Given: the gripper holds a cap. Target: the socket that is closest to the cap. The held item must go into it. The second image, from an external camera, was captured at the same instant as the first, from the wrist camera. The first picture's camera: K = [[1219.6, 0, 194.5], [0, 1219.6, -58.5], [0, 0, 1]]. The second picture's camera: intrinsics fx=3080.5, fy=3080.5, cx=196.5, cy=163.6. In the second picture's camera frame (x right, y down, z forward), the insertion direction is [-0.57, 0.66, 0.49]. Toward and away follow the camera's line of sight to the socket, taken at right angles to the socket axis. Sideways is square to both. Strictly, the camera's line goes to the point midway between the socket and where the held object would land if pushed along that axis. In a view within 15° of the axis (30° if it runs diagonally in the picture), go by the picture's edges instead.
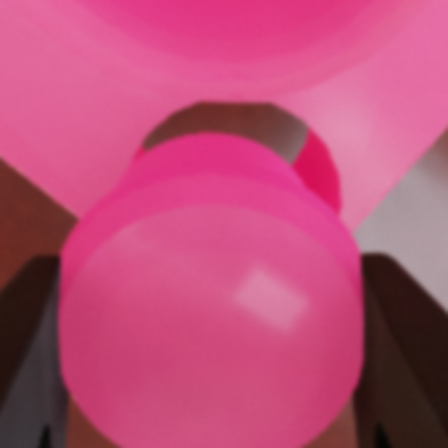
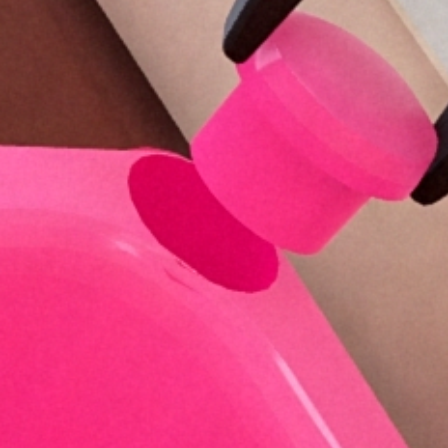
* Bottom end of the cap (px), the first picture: (209, 230)
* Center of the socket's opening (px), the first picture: (232, 198)
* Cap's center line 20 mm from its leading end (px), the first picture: (211, 343)
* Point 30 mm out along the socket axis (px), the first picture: (248, 327)
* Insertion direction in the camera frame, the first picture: [-0.02, -0.16, 0.99]
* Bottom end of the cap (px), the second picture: (258, 192)
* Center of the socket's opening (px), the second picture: (203, 223)
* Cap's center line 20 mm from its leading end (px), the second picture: (355, 84)
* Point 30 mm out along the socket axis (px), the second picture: (338, 69)
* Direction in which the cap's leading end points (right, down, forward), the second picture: [-0.60, 0.69, 0.40]
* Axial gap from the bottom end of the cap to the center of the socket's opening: 0.0087 m
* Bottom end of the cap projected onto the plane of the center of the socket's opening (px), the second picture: (220, 236)
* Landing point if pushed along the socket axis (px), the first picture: (207, 199)
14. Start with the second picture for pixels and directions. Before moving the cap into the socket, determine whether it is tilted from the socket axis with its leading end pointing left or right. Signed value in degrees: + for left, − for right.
0
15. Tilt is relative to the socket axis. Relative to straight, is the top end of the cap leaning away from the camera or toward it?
It leans 6 degrees away from the camera.
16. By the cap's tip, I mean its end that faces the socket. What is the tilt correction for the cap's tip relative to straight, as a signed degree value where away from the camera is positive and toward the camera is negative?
+6°
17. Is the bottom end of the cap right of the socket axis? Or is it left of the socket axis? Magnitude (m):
Right, 0.0027 m
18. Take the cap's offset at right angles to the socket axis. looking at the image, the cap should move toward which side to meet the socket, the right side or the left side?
the left side
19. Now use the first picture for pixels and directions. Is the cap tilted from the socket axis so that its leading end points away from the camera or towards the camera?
Towards
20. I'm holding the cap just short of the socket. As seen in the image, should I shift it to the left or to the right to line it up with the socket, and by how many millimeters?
To the right, 2.8 mm
